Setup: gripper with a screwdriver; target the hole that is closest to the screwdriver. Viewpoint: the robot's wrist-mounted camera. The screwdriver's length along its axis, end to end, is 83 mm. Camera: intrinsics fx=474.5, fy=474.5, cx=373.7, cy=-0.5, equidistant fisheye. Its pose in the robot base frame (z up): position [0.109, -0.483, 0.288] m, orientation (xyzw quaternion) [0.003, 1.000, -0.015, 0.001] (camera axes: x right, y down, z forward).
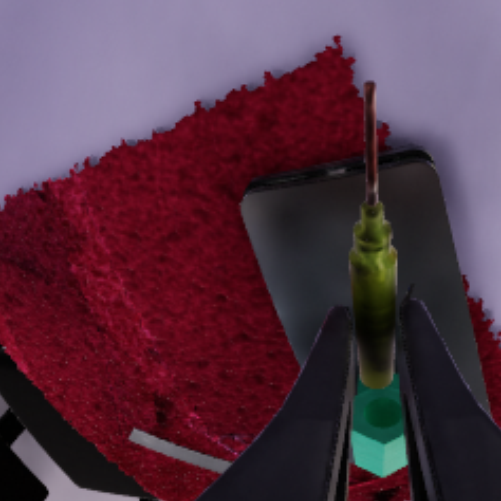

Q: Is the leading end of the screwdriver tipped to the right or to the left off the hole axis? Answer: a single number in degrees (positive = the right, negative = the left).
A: 0.6

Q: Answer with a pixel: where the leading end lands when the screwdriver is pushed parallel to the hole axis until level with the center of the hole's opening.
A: (377, 406)

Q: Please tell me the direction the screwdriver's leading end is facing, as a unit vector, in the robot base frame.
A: [-0.01, 0.95, -0.30]

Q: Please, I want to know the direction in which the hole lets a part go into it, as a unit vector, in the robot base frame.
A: [0.00, 0.93, -0.36]

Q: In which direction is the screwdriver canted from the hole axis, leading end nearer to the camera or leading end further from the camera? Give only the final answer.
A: Nearer

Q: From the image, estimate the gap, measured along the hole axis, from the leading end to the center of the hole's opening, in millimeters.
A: 21.6 mm

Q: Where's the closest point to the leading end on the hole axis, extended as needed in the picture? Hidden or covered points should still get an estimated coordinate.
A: (383, 384)

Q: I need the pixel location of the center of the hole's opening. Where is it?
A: (383, 413)

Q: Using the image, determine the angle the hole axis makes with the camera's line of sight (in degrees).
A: 20.9 deg

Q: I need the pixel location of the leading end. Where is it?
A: (376, 377)

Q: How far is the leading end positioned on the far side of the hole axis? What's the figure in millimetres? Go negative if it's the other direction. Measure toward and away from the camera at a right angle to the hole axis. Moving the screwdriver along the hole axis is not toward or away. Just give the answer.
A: 2.1

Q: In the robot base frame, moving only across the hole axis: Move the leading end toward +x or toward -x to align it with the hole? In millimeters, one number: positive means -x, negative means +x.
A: 1.7

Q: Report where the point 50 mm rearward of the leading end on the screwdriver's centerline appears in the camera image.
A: (372, 245)
